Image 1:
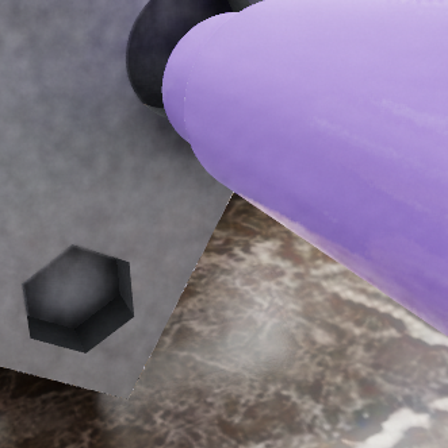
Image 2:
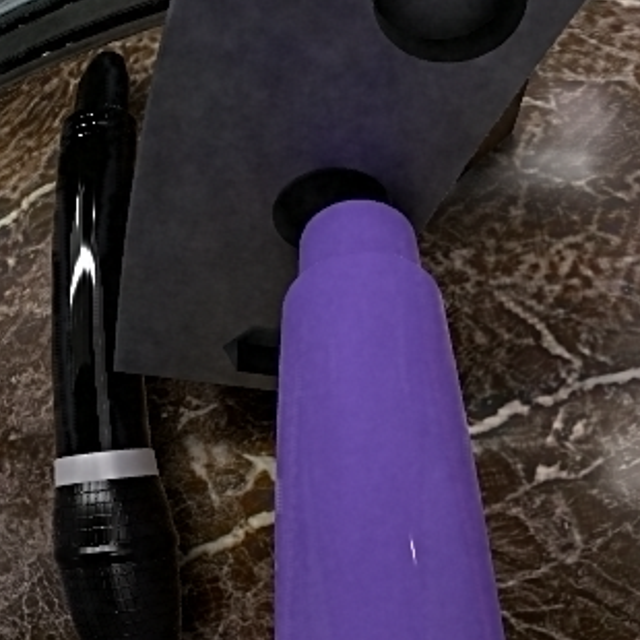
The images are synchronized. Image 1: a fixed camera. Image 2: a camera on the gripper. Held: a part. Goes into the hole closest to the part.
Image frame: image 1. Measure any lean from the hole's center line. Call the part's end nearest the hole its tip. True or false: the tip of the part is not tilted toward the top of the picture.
True
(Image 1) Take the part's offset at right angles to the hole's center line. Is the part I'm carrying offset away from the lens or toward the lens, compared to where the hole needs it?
It's offset away from the lens.
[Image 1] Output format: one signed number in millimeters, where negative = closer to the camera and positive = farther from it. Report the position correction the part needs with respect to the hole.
-6.9
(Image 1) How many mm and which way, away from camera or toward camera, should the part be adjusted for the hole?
6.9 mm toward the camera.
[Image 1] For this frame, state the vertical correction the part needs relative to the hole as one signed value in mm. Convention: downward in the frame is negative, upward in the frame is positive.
+2.7 mm
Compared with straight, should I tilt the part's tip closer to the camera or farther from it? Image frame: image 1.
Closer to the camera.
